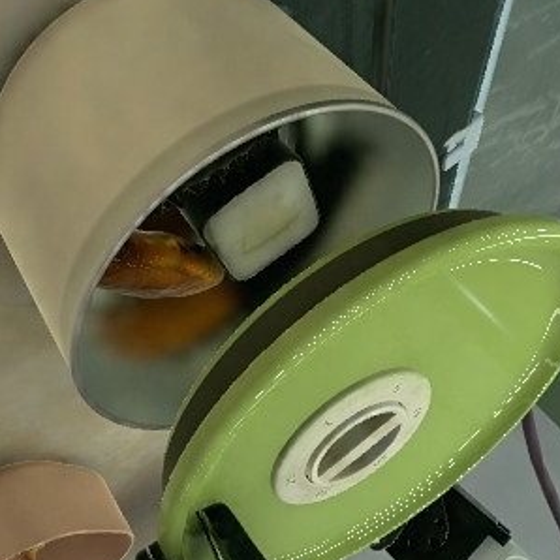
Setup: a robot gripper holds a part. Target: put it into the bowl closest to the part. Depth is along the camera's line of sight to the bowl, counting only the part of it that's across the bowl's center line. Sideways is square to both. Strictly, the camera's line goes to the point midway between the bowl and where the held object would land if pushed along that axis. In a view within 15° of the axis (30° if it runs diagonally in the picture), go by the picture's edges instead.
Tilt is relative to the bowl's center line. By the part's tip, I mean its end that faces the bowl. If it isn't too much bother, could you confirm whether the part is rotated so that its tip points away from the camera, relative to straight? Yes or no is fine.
Yes
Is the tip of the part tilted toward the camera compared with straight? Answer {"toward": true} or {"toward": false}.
{"toward": false}
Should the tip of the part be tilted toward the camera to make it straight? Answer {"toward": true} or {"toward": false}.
{"toward": true}
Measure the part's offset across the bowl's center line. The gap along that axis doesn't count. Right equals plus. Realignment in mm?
-1.3 mm
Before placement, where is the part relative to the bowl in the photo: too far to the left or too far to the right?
It's too far to the right.
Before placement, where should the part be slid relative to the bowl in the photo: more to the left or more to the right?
It should be slid more to the left.
